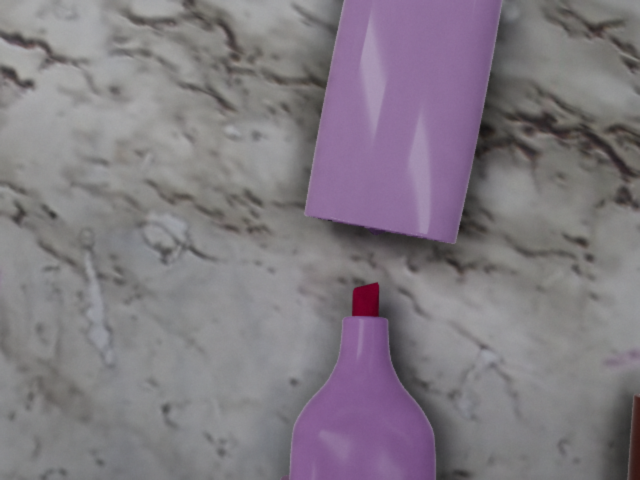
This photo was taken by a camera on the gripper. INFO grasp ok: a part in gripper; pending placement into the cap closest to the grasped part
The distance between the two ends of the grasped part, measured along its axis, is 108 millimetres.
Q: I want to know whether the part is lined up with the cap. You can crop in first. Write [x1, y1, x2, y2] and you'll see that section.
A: [200, 130, 490, 420]
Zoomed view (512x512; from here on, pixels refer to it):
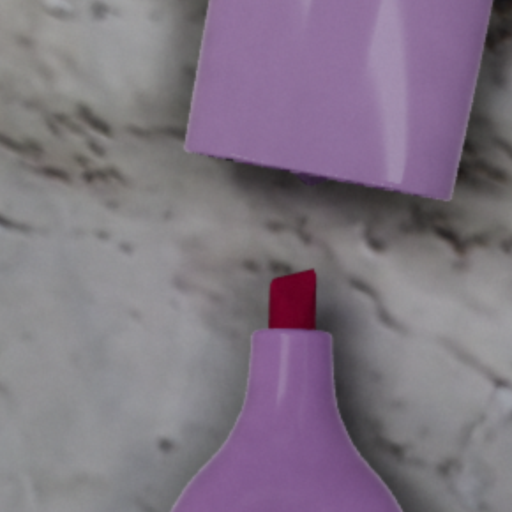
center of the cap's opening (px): (316, 175)
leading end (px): (293, 268)
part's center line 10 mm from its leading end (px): (291, 379)
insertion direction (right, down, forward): [0.18, -0.98, -0.02]
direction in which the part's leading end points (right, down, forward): [0.03, -0.98, 0.20]
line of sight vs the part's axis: 82 degrees
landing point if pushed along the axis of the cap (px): (311, 175)
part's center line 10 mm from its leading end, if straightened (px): (272, 376)

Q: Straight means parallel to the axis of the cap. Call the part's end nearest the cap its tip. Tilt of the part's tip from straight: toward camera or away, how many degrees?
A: Away, 12°

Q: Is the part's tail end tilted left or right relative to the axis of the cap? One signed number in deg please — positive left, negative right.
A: -10

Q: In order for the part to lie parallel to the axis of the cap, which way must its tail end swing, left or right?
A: left

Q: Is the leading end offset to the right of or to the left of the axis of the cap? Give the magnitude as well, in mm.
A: 0.5 mm left
